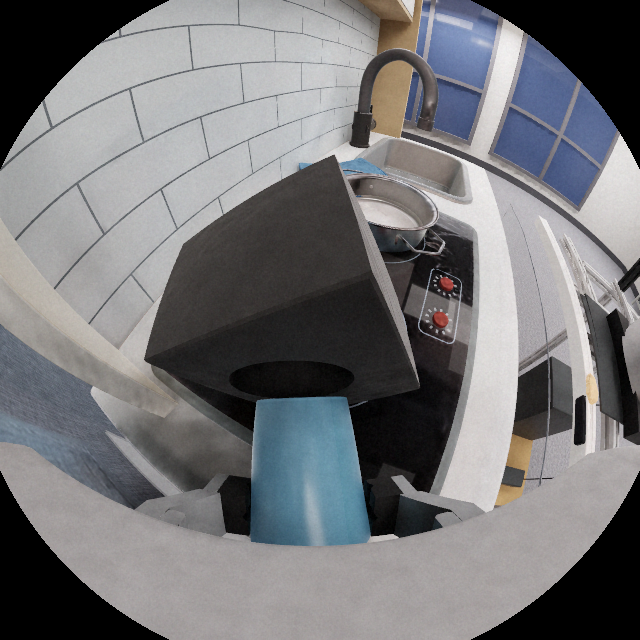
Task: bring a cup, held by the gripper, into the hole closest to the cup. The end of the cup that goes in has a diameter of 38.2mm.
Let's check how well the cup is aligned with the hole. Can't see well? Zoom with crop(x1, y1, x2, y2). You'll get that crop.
crop(120, 280, 410, 570)
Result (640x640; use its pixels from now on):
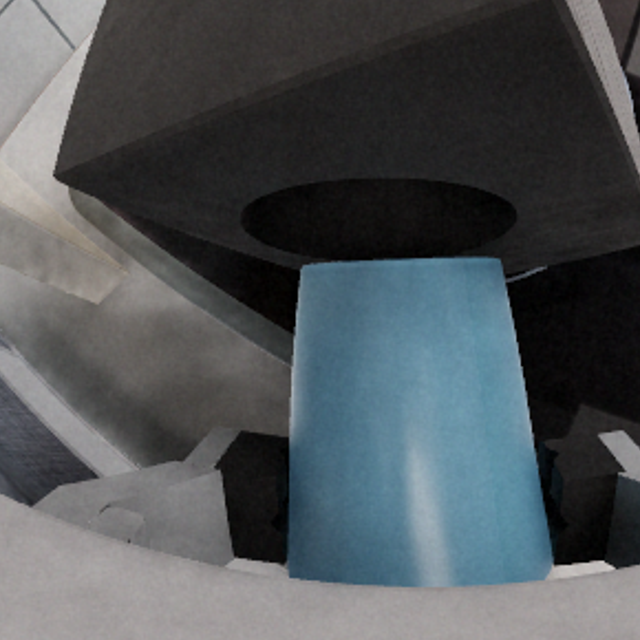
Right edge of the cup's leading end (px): (499, 260)
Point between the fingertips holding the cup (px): (419, 473)
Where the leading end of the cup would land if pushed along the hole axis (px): (400, 245)
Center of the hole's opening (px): (378, 230)
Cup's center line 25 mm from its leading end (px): (409, 417)
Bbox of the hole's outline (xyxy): [239, 178, 516, 262]
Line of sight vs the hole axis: 73.1°
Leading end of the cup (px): (401, 265)
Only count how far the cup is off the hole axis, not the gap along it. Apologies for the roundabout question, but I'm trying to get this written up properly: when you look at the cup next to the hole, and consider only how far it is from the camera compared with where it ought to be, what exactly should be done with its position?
Move it closer to the camera
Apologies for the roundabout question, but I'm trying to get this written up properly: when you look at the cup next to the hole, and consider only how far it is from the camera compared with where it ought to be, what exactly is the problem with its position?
It's too far from the camera
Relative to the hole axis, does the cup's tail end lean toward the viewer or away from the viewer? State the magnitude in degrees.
9.8° away
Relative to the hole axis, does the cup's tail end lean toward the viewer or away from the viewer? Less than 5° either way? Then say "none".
Away
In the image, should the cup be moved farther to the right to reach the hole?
No
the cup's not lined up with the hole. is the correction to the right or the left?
to the left
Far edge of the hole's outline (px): (382, 262)
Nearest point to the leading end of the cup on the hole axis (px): (379, 252)
